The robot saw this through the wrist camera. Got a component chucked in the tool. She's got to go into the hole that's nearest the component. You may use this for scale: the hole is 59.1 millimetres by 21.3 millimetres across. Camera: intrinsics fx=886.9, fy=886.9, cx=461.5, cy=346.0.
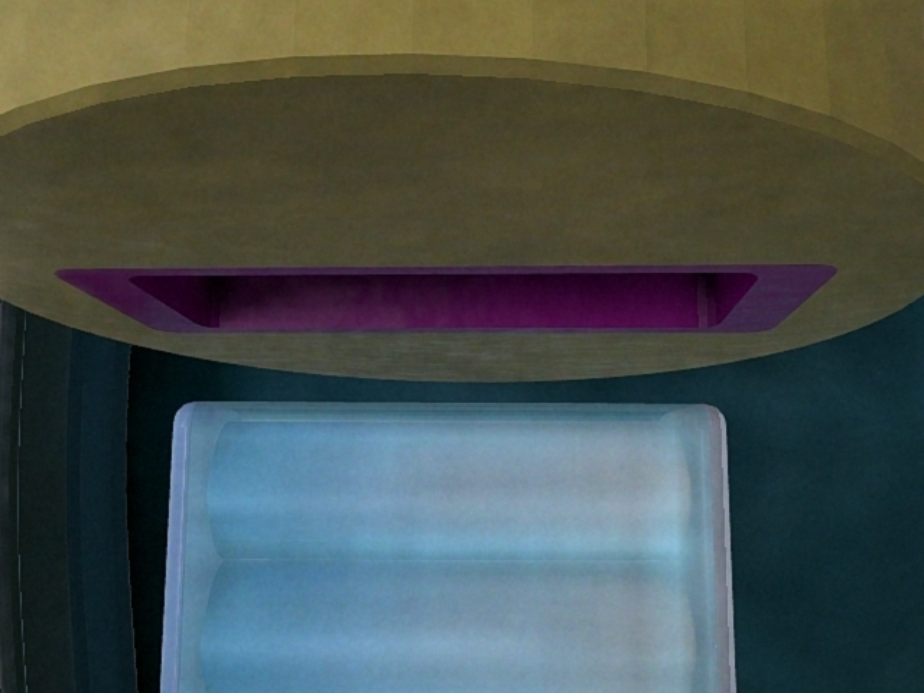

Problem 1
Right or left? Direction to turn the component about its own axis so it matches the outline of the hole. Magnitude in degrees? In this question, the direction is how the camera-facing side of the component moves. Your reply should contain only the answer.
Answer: Left, 5°
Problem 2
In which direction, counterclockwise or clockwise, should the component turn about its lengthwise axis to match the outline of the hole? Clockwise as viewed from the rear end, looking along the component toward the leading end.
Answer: Counterclockwise
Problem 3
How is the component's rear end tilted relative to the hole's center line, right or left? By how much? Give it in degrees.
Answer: Right, 1°
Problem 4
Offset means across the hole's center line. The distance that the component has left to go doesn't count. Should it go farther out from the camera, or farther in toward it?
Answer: Farther in toward the camera, 4 mm.
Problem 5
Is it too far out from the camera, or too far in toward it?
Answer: Too far out from the camera, 4 mm.
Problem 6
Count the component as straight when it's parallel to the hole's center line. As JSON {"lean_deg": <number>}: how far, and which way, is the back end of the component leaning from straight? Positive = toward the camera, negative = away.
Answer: {"lean_deg": -3}
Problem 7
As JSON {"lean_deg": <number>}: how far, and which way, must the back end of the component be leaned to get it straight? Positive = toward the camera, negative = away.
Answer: {"lean_deg": 3}
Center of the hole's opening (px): (444,304)
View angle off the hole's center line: 75°
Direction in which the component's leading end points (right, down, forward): [0.00, -0.99, 0.15]
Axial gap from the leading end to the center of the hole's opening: 10 mm
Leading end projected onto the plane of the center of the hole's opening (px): (452,314)
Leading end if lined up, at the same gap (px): (441,399)
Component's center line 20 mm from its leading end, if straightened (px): (446,603)
